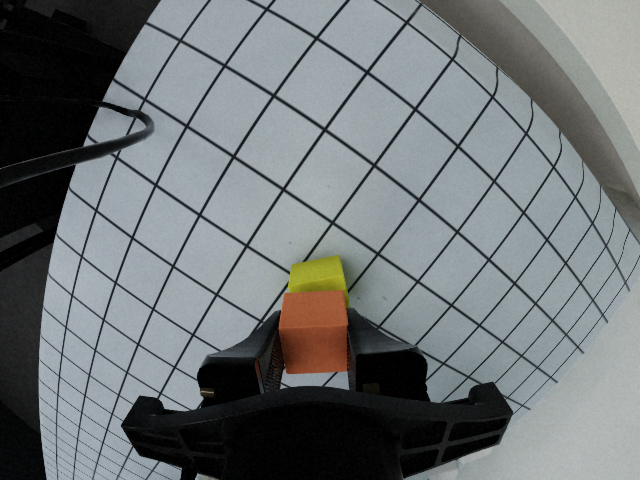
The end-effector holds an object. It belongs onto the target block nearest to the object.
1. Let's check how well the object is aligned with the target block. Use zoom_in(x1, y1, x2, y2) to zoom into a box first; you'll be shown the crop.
zoom_in(230, 230, 390, 390)
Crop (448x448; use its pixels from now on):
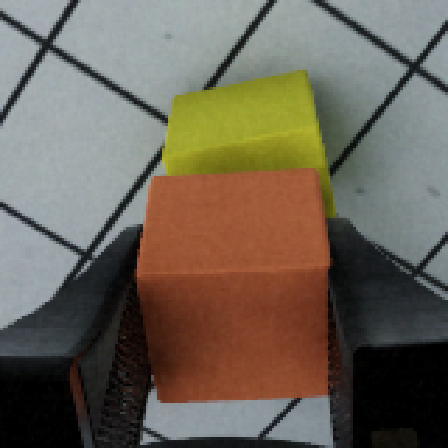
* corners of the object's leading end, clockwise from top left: [150, 174], [318, 165], [320, 291], [167, 298]

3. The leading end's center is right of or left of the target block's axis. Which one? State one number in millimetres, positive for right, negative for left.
-4
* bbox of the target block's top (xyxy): [160, 124, 347, 288]
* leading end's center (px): [239, 236]
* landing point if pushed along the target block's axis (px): [239, 225]
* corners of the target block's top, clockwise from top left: [160, 157], [319, 124], [347, 260], [199, 288]

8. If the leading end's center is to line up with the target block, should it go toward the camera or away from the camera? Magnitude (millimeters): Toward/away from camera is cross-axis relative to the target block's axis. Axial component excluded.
toward, 3 mm

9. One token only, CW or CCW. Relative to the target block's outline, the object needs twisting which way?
CCW

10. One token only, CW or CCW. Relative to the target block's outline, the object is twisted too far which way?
CW
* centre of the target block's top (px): [256, 211]
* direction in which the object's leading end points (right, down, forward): [-0.01, -0.39, 0.92]
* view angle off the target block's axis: 30°
